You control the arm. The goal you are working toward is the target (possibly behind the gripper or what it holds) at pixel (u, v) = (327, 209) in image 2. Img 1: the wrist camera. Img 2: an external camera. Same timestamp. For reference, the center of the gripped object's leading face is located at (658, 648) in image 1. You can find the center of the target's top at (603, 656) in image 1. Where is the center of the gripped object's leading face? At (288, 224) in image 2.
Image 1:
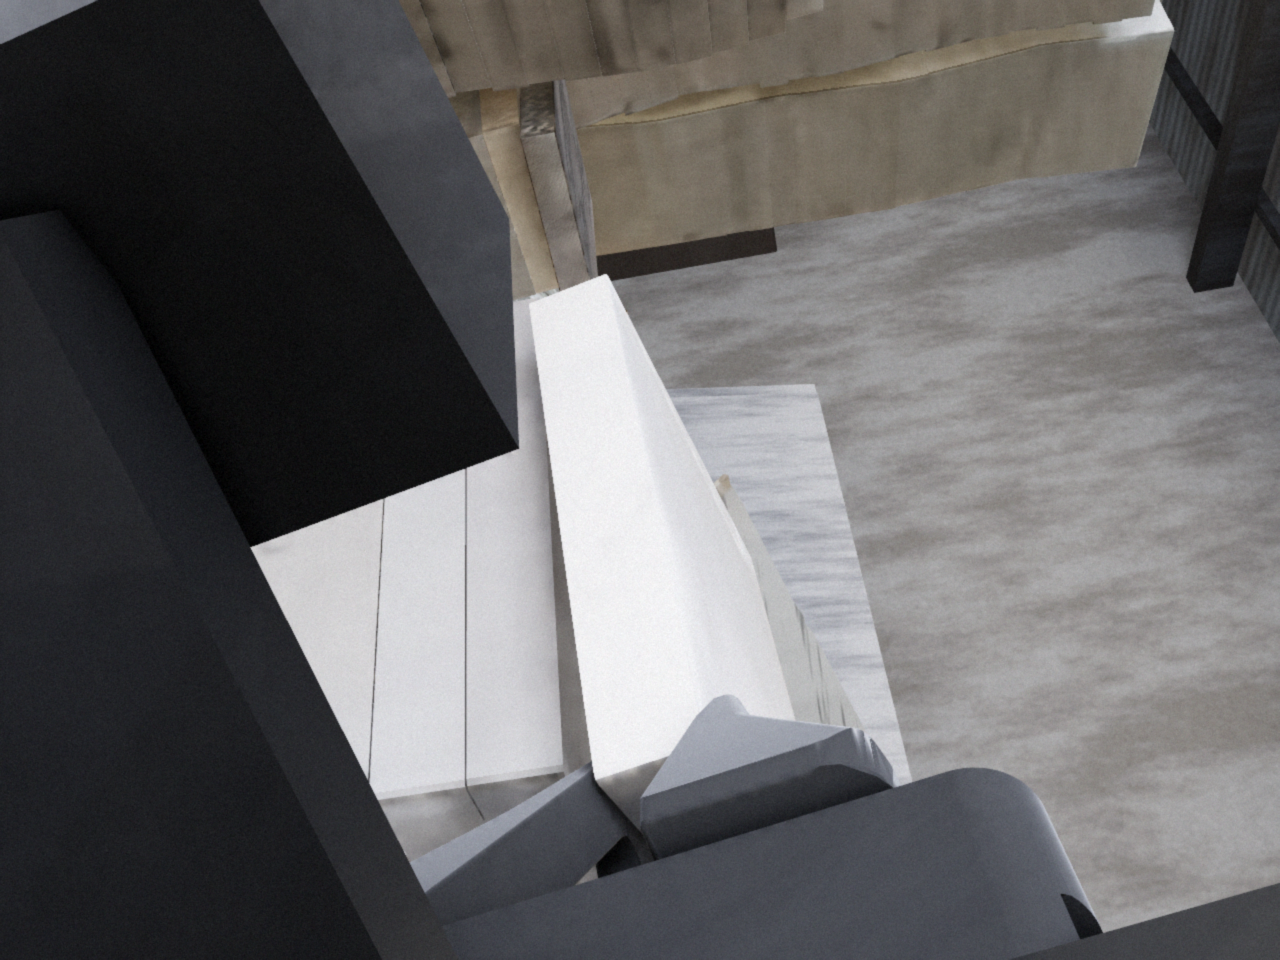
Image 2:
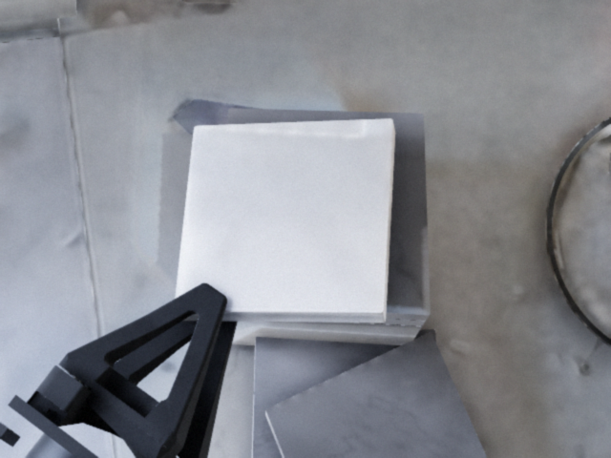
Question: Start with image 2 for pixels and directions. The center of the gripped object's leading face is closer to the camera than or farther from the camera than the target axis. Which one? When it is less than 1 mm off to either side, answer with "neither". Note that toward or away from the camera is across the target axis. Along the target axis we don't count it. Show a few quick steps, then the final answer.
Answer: Image 2: leading end at (288, 224), target at (327, 209)
Image 1: leading end at (658, 648), target at (603, 656)
Let g be the gap along the axis, d the offset away from image 2's camera, and s the offset to the right in image 2
s ≈ -17.4 mm
In image 2 it looks -11.6 mm out along the axis: 0.27 g + 0.96 d + 0.04 s = -11.6
In image 1 it looks 10.2 mm out along the axis: 0.99 g + 0.07 d + 0.09 s = 10.2
Solving: g = 12.9 mm, d = -15.0 mm
Answer: Closer
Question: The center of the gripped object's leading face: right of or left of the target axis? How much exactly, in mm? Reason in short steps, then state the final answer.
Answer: Leading end at (288, 224), target at (327, 209)
Gap along the axis ≈ 12.9 mm
Pushed straight on, it lands at (287, 231)
Its miss has a component of 34.8 px left
Scale that way ≈ 2.0 px/mm
Offset = 34.8 / 2.0 = 17.4 mm
Answer: Left, 17.4 mm
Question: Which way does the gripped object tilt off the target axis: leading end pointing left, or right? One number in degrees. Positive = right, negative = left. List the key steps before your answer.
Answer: Leading end at (288, 224)
10 mm back along its center line: (285, 217)
If it were straight, that would be at (289, 219)
The difference has a component of 4.0 px left
At about 2.07 px/mm, that's 4.0 / 2.07 = 1.9 mm
Its tail end leans asin(1.9 / 10) = 11° that way, so its leading end points right
Answer: 11
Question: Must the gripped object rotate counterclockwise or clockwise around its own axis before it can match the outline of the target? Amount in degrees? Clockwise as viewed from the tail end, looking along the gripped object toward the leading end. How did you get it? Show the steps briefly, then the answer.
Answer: Across its leading end, its midline runs from (187, 224) to (391, 224)
Matched to the target, that would run from (187, 226) to (391, 221)
So it's rolled about 1° clockwise
Answer: Counterclockwise, 1°
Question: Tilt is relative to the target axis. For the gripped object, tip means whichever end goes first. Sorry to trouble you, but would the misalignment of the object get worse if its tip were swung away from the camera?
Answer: No
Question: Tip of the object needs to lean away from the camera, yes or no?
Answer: Yes
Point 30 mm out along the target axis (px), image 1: (751, 632)
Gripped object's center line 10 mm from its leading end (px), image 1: (710, 630)
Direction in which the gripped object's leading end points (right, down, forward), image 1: [-0.93, 0.33, 0.16]
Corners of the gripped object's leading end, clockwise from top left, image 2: (194, 132), (394, 131), (389, 322), (180, 320)
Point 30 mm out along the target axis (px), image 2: (331, 193)
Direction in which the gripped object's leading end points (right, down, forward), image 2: [0.13, 0.33, 0.93]
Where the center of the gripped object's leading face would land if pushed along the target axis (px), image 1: (588, 659)
